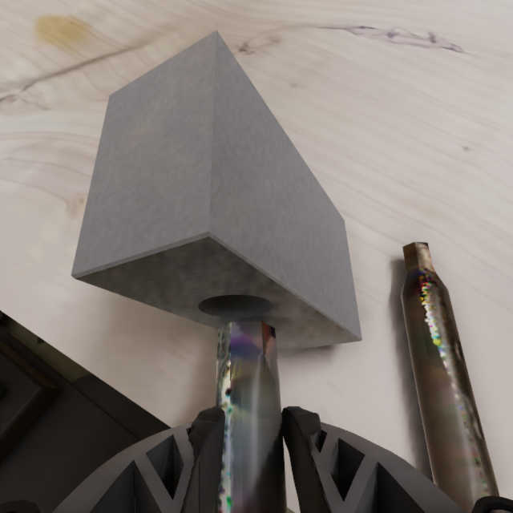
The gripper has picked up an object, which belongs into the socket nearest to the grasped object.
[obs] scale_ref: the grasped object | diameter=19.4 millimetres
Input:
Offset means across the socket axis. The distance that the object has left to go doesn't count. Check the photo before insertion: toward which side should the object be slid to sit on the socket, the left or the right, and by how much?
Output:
The left, 3.2 mm

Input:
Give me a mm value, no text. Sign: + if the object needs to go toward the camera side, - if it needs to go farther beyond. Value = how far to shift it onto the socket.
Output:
14.9

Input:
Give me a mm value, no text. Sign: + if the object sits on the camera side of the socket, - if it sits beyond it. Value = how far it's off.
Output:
-14.9

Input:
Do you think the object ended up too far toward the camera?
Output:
No

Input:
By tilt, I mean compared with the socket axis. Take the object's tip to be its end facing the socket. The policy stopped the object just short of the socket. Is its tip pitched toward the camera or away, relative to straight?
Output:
Its tip is pitched away from the camera.

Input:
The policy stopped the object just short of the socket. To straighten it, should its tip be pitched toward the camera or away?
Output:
Its tip should be pitched toward the camera.
